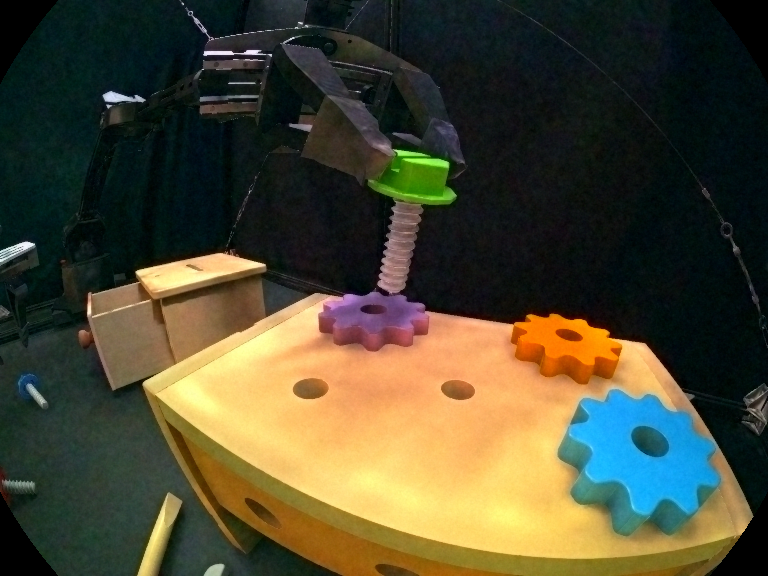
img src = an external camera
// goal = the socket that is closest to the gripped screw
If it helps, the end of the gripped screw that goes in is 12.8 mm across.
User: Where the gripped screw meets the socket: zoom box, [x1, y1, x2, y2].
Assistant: [290, 190, 490, 390]
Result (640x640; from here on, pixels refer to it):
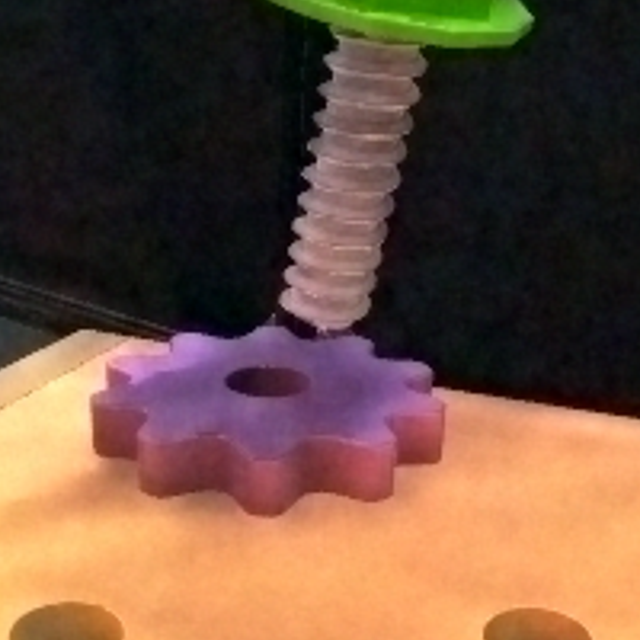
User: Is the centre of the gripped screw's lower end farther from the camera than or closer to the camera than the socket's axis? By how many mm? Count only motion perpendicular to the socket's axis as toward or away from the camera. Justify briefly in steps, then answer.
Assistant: Lower end at [317, 311], socket at [269, 380]
Gap along the axis ≈ 12.8 mm
Pushed straight in, it lands at [314, 394]
Its miss has a component of 12.8 px closer to the camera
Scale that way ≈ 2.45 px/mm
Offset = 12.8 / 2.45 = 5.2 mm
Final answer: Closer, 5.2 mm
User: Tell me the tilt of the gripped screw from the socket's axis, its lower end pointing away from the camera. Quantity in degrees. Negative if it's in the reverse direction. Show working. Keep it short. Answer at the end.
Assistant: If it were straight, the gripped screw would be seen about 73° from end-on
It's seen about 56° from end-on
Its back end leans 73 - 56 = 17° closer to the camera, so its lower end points farther from the camera
Final answer: 17
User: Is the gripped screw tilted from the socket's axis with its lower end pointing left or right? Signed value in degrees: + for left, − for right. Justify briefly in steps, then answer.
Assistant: Lower end at [317, 311]
30 mm back along its center line: [357, 118]
If it were straight, that would be at [324, 99]
The difference has a component of 31.0 px right
At about 7.61 px/mm, that's 31.0 / 7.61 = 4.1 mm
Its back end leans asin(4.1 / 30) = 8° that way, so its lower end points left
Final answer: 8
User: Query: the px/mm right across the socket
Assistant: 6.6
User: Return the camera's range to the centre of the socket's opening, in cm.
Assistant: 14.6 cm
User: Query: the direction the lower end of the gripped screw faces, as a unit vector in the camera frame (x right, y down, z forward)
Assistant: [-0.16, 0.81, 0.56]
